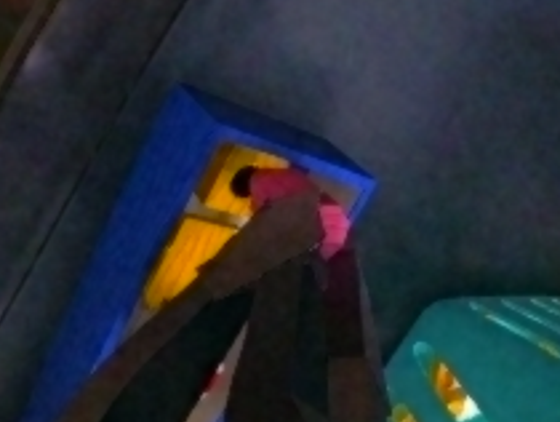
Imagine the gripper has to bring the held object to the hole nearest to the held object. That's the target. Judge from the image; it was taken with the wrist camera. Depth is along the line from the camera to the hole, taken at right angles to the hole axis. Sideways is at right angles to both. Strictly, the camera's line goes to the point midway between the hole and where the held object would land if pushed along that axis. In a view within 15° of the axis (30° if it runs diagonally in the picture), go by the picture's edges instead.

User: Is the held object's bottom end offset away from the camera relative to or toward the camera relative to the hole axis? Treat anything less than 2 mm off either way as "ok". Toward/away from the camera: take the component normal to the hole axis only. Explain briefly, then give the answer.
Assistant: Leading end at [261, 179], hole at [248, 183]
Gap along the axis ≈ 8.7 mm
Pushed straight in, it lands at [248, 165]
Its miss has a component of 13.0 px toward the camera
Scale that way ≈ 2.55 px/mm
Offset = 13.0 / 2.55 = 5.1 mm
Answer: toward
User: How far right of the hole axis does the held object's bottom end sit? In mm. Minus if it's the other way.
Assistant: 3.7
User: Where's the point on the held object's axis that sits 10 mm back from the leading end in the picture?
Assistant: [277, 194]
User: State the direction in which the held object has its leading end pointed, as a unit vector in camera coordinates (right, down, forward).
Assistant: [-0.40, -0.41, 0.82]
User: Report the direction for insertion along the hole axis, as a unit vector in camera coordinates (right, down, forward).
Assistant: [-0.43, -0.48, 0.77]
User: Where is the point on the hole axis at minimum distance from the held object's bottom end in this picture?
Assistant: [261, 197]
